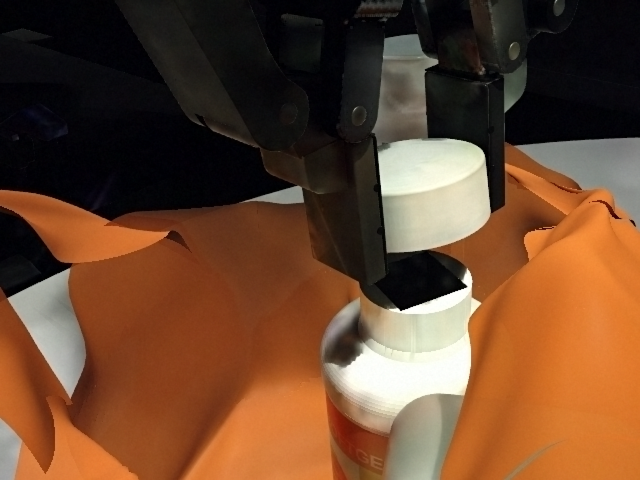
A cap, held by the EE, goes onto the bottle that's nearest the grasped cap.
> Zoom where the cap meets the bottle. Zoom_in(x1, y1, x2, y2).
zoom_in(260, 120, 490, 350)
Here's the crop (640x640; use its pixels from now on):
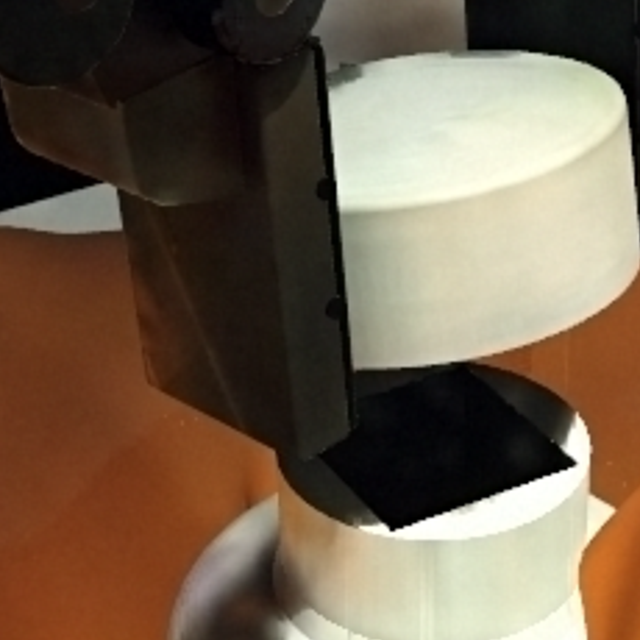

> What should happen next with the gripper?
Tilt the cap's top 7 degrees right and 7 degrees closer to the camera, pivoting on its leading end. Then guide it straight on.
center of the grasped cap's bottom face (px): [428, 273]
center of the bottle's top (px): [431, 444]
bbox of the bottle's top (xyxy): [276, 359, 589, 539]
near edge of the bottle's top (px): [432, 541]
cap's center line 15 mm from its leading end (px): [407, 124]
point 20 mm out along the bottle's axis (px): [430, 269]
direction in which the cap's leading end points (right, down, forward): [0.18, 0.90, 0.40]
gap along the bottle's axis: 1.94 cm
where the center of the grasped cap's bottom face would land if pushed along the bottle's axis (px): [429, 442]
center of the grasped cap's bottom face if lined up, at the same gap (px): [430, 275]
